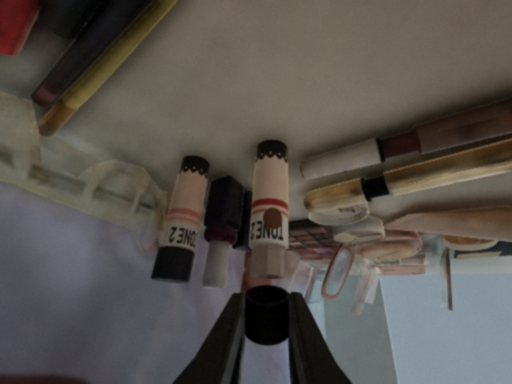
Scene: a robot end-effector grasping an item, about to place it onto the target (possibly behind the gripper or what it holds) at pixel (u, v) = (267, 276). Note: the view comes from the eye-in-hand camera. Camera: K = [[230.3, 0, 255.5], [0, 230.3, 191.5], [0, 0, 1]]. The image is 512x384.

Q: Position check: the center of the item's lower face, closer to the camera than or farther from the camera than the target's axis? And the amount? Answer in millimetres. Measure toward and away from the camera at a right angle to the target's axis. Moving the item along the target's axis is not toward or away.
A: Can't tell exactly from this view: somewhere between 10.0 mm closer and 3.0 mm farther. I'd look again from closer, or from another side.
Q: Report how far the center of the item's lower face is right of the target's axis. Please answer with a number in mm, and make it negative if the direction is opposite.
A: 0.1
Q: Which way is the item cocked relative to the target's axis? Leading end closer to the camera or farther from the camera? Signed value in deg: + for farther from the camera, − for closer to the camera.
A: -28
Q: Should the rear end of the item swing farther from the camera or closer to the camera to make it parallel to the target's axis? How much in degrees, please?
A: closer, 28°
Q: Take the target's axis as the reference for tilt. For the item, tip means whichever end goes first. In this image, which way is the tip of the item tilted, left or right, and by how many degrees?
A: Left, 2 degrees
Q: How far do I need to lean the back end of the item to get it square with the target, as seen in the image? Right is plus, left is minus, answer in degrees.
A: -2°
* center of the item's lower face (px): (266, 293)
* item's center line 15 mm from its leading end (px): (266, 329)
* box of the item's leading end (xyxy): [243, 284, 290, 305]
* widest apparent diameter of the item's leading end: 46 px
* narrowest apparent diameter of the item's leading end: 21 px
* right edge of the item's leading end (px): (290, 294)
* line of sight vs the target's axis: 82°
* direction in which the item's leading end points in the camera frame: [0.00, -1.00, 0.00]
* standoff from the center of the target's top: 7.2 mm
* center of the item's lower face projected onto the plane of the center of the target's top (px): (267, 275)
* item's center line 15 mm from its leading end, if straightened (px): (265, 335)
